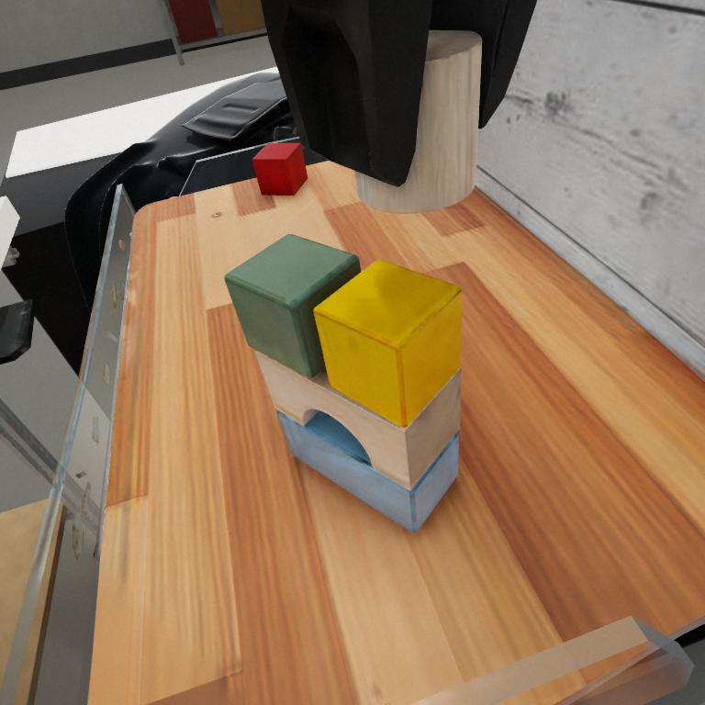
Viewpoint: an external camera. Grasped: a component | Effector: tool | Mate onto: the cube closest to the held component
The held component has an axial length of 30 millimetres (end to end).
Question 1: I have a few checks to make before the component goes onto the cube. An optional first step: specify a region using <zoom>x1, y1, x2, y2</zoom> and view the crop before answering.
<zoom>210, 50, 600, 440</zoom>
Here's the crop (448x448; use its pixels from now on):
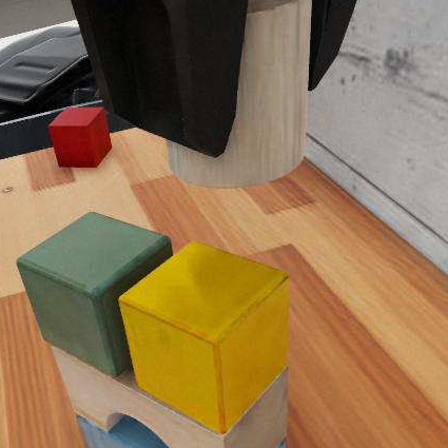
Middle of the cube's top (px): (203, 284)
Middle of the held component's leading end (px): (235, 156)
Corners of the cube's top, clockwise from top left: (114, 297), (192, 236), (292, 270), (216, 343)
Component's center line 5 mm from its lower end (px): (234, 133)
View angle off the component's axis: 65°
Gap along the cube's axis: 22.2 mm
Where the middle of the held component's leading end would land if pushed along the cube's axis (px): (239, 245)
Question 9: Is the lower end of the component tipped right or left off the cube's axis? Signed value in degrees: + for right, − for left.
0
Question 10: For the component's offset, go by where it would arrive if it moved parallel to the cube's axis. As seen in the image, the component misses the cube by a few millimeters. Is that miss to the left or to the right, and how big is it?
To the right, 8.9 mm
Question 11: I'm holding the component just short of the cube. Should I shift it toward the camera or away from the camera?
I should shift it toward the camera.
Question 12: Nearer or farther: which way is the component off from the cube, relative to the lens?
Farther
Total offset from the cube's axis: 16.6 mm
